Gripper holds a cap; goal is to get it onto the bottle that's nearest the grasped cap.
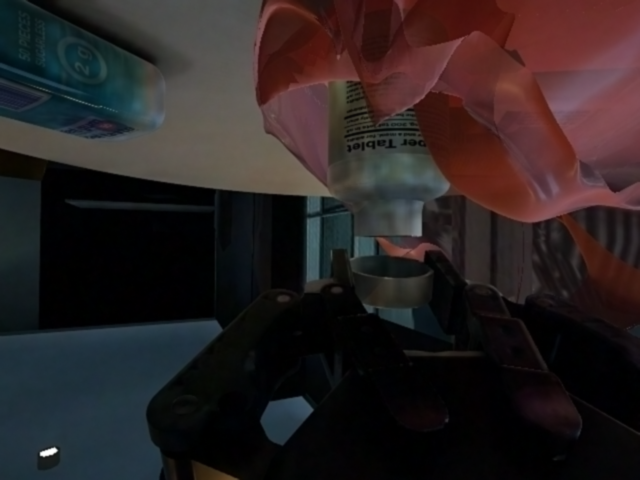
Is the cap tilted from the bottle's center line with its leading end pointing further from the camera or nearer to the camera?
Nearer

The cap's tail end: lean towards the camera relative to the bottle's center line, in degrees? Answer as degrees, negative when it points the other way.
-12

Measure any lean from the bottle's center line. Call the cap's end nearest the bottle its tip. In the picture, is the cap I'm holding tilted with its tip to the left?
No

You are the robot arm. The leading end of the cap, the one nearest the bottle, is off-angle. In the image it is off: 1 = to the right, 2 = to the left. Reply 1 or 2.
1

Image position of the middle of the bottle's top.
(387, 236)

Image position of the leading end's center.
(388, 265)

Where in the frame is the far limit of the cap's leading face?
(388, 255)

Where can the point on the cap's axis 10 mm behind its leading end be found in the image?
(386, 287)

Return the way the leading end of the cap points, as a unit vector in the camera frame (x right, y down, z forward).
[0.02, -0.98, -0.20]

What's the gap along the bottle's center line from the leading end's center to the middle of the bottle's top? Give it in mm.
13.3 mm

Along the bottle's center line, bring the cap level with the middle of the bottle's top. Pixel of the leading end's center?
(388, 235)
